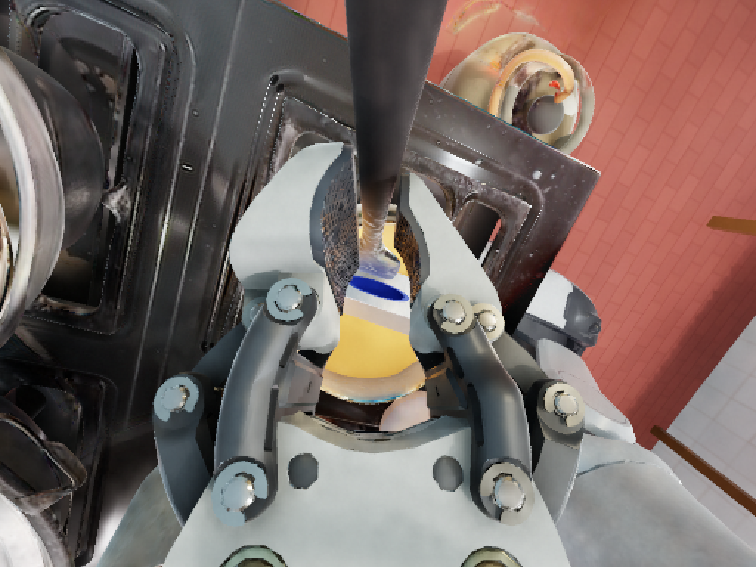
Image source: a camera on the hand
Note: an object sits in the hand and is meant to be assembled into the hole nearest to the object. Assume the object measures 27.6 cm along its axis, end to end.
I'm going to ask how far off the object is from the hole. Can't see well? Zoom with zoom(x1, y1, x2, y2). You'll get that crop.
zoom(240, 60, 510, 330)
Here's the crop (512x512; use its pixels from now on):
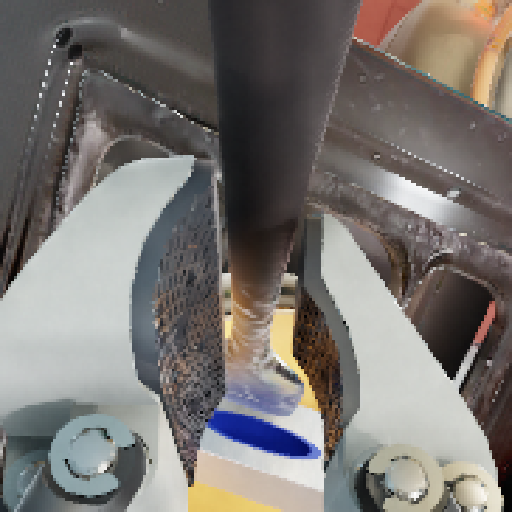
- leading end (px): (244, 405)
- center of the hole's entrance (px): (258, 434)
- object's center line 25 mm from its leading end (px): (245, 390)
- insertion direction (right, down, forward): [-0.09, 0.34, 0.94]
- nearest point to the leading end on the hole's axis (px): (259, 432)
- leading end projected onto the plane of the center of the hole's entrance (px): (243, 407)
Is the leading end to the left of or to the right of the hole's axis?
left
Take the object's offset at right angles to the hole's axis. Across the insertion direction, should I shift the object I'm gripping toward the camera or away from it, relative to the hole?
I should shift it toward the camera.
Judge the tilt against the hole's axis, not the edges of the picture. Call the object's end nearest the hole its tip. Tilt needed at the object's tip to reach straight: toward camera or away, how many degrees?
Toward, 9°
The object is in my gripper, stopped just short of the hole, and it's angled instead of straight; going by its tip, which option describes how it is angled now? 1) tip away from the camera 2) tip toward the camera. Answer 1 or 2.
1
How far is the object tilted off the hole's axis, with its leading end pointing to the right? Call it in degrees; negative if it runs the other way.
+1
